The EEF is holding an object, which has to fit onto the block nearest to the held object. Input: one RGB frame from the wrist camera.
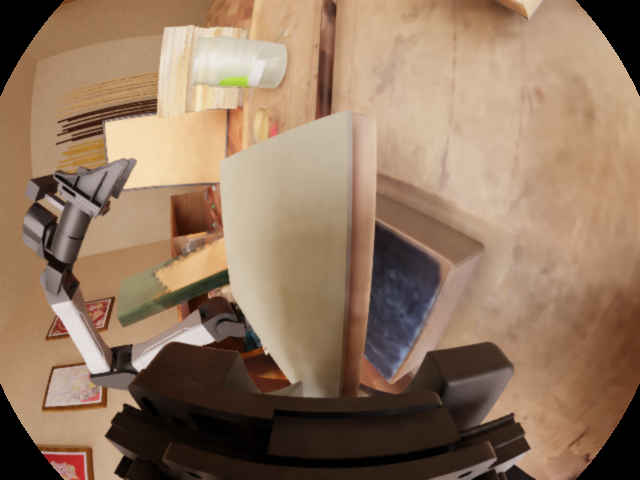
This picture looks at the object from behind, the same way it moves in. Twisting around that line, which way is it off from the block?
Counterclockwise.
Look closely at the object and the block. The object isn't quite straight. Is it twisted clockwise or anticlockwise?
anticlockwise
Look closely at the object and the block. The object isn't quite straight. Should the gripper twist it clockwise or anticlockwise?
clockwise
